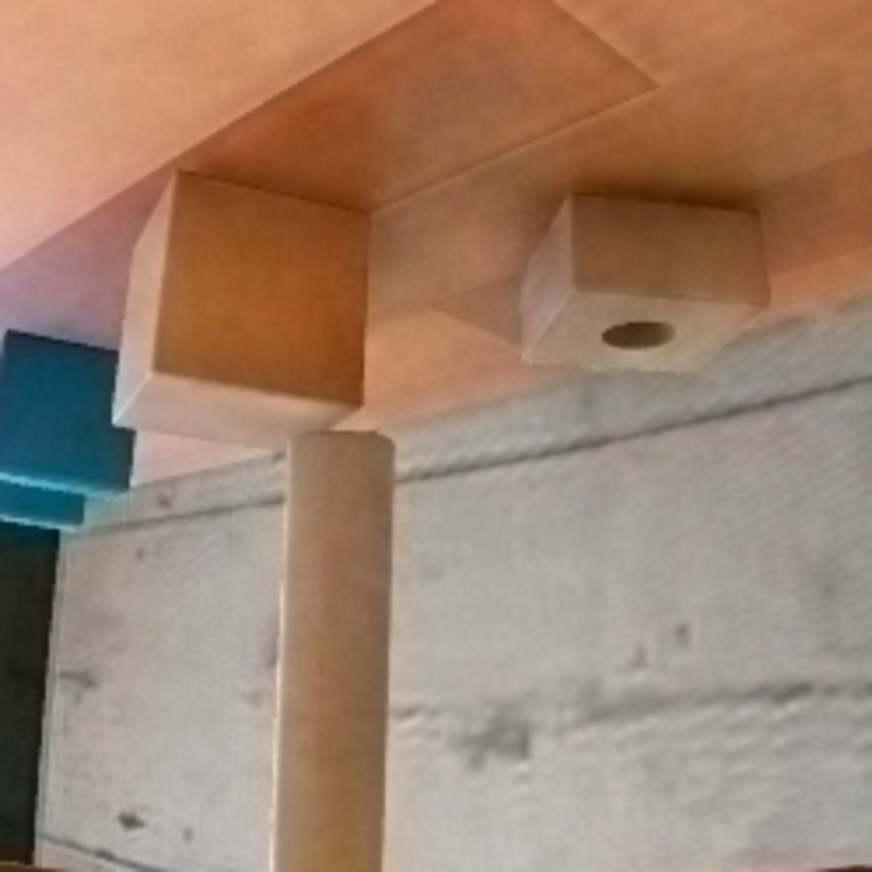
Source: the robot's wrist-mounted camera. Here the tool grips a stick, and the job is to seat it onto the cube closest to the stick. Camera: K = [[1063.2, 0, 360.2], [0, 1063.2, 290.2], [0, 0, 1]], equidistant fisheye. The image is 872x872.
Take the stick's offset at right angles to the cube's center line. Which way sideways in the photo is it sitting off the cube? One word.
right
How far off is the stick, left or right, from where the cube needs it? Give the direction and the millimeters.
16 mm right
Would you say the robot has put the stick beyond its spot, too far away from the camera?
Yes
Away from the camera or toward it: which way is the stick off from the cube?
away
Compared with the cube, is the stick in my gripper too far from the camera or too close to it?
It's too far from the camera.
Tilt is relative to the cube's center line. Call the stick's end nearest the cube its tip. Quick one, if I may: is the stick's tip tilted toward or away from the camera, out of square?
Toward
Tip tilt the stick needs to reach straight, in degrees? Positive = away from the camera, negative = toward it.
+4°
